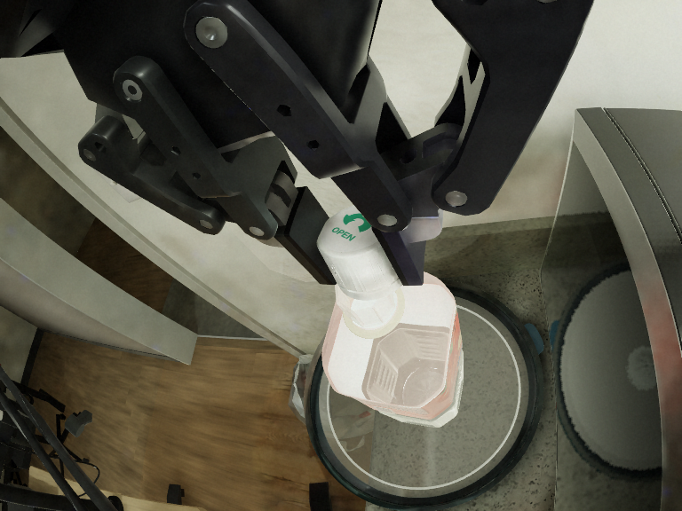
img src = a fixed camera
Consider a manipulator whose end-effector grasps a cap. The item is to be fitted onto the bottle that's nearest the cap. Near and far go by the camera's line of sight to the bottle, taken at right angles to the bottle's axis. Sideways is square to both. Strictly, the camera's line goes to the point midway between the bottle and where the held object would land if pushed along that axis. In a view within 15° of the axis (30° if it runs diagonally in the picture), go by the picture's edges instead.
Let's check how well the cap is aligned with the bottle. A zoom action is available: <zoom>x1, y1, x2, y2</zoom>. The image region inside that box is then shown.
<zoom>260, 180, 460, 380</zoom>
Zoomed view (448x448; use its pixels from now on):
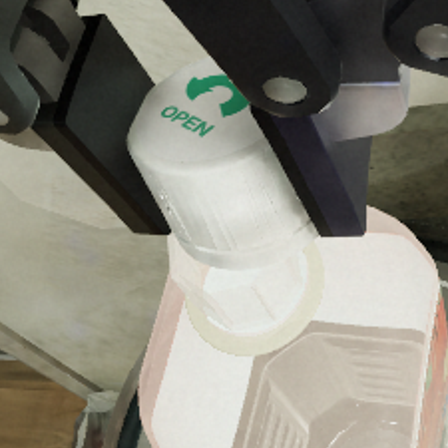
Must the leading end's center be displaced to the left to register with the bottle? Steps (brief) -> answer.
Leading end at (257, 201), bottle at (223, 241)
Gap along the axis ≈ 15.0 mm
Pushed straight on, it lands at (277, 239)
Its miss has a component of 47.2 px to the right
Scale that way ≈ 5.07 px/mm
Offset = 47.2 / 5.07 = 9.3 mm
=> yes
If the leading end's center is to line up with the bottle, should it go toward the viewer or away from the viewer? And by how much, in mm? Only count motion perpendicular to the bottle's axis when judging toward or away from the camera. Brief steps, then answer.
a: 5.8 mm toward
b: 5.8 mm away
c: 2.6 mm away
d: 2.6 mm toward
Leading end at (257, 201), bottle at (223, 241)
Gap along the axis ≈ 15.0 mm
Pushed straight on, it lands at (277, 239)
Its miss has a component of 25.0 px toward the viewer
Scale that way ≈ 4.31 px/mm
Offset = 25.0 / 4.31 = 5.8 mm
=> b
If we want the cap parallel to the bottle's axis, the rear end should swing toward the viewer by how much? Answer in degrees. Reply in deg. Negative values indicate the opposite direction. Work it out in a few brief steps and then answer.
If it were straight, the cap would be seen about 34° from end-on
It's seen about 46° from end-on
Its rear end leans 46 - 34 = 12° away from the viewer, so its leading end points toward the viewer
=> 12
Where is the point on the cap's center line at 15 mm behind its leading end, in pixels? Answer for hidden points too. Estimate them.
(232, 140)
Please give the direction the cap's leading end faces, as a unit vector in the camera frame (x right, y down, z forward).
[0.34, 0.70, 0.63]
